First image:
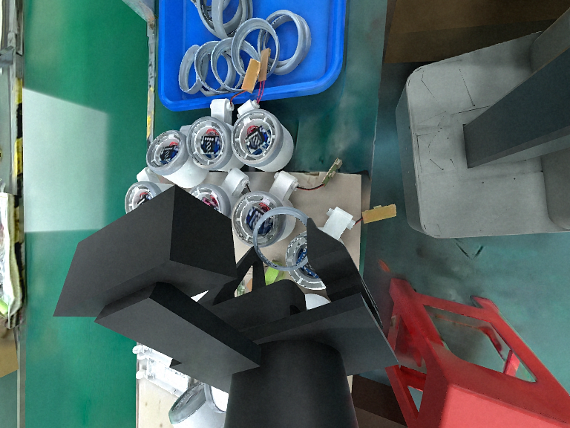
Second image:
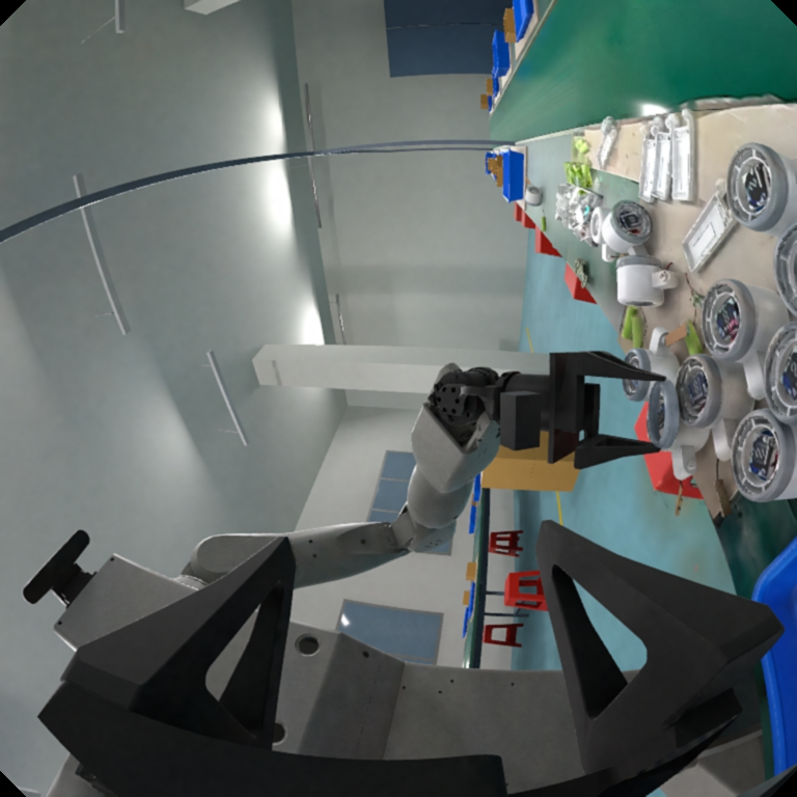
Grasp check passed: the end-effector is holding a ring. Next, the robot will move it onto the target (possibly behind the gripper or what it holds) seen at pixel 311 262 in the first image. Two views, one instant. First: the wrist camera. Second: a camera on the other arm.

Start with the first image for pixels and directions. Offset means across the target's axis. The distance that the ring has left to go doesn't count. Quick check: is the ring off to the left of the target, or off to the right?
It's off to the left.
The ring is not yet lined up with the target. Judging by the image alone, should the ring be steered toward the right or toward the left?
Toward the right
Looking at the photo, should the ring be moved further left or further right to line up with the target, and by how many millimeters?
Further right, 24 mm
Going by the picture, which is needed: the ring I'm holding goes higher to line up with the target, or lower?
lower
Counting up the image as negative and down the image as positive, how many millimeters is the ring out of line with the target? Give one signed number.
-23 mm
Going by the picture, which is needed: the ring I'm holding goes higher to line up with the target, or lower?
lower
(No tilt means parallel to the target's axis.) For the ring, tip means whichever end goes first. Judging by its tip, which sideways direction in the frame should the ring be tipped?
Right
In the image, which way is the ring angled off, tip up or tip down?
Tip up
